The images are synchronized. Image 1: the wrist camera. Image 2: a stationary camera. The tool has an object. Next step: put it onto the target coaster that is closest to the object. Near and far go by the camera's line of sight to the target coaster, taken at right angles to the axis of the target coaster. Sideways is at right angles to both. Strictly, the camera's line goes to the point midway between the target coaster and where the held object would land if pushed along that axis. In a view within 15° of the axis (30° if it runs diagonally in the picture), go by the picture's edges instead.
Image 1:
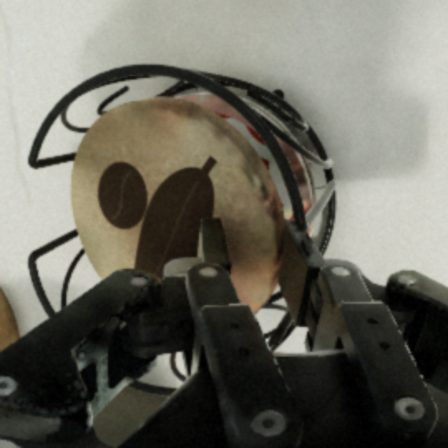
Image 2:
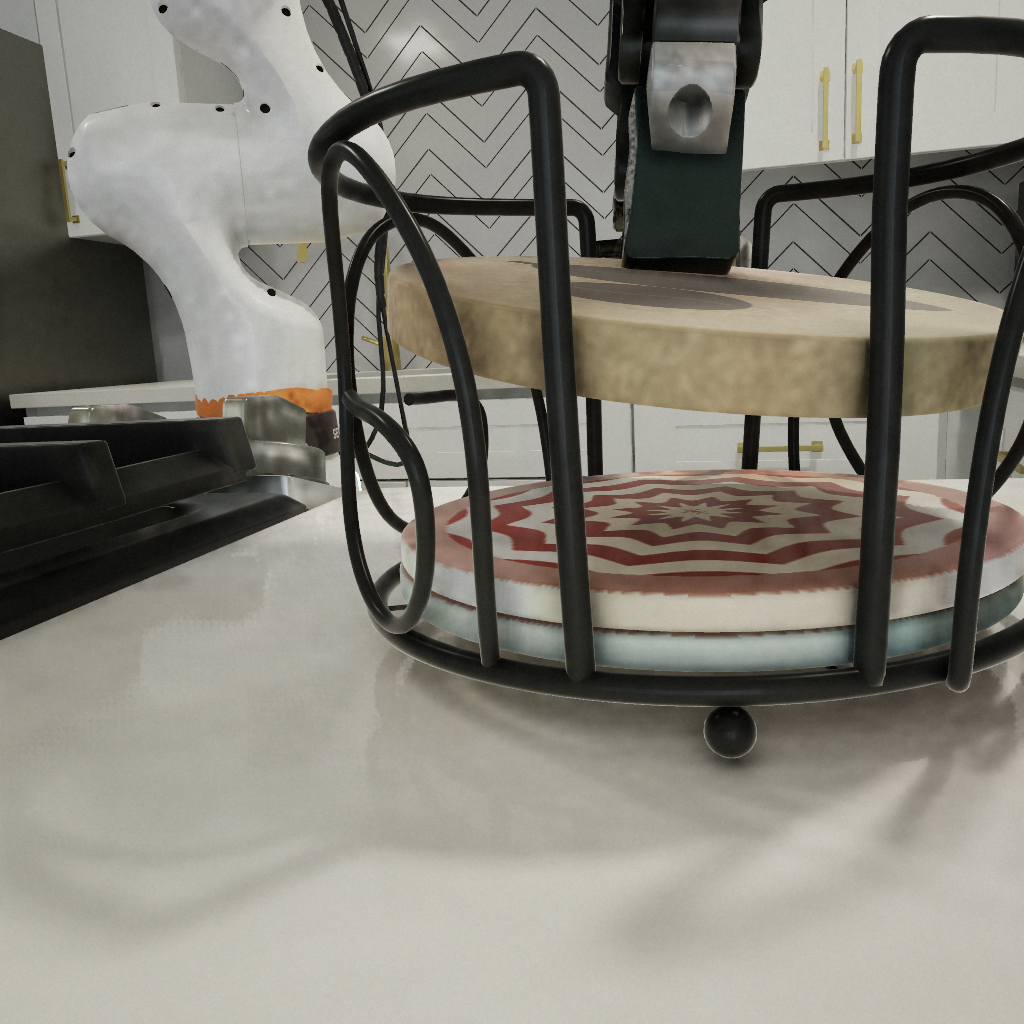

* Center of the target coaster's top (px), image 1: (200,206)
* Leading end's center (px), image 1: (172,219)
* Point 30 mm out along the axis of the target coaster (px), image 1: (171,223)
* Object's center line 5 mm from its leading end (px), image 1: (165,223)
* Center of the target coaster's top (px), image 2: (695,511)
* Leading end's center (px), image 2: (685,343)
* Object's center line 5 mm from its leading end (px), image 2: (689,313)
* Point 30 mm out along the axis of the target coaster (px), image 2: (692,335)
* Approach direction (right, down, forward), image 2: [0.05, 0.98, 0.18]
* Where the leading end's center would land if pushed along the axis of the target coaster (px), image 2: (688,511)
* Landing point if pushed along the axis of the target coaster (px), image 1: (200,203)
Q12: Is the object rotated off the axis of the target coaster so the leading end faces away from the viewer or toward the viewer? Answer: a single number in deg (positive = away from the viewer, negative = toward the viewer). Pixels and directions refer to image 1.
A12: -12
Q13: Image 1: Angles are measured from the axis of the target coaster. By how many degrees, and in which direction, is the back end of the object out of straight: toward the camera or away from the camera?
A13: 12°, away from the camera
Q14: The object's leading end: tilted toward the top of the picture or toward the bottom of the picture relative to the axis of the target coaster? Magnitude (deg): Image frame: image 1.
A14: 0°
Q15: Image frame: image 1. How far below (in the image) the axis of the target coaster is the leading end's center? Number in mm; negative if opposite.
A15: -1.0
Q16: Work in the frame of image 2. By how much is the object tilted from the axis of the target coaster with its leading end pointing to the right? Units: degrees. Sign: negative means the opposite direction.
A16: -8
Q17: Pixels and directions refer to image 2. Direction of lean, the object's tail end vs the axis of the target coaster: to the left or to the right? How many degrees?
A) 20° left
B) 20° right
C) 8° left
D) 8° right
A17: D
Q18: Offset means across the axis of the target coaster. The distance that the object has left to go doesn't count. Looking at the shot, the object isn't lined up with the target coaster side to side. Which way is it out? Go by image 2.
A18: Left
